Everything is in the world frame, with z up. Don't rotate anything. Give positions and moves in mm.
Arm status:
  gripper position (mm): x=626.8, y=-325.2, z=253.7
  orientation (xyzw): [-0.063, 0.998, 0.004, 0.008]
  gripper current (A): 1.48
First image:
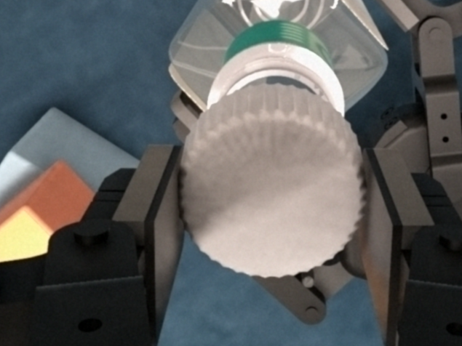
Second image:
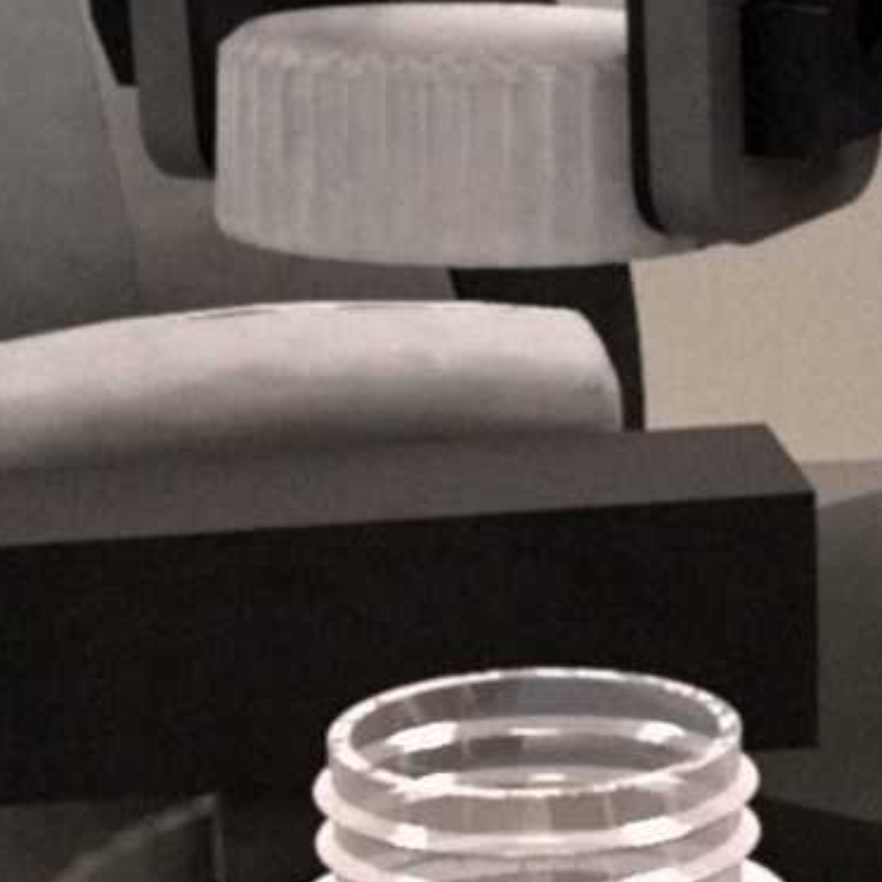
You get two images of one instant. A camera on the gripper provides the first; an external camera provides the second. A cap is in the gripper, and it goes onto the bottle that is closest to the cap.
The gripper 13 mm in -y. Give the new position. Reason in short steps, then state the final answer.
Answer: Now at x=626.8, y=-325.2, z=253.7
Move by x=0.0, y=-13.0, z=0.0
x: 626.8 + 0.0 = 626.8
y: -325.2 - 13.0 = -338.2
z: 253.7 + 0.0 = 253.7
Answer: x=626.8, y=-338.2, z=253.7
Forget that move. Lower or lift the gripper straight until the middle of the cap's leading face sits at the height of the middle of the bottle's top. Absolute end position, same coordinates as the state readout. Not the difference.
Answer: x=626.8, y=-325.2, z=214.9
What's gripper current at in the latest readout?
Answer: 1.48 A
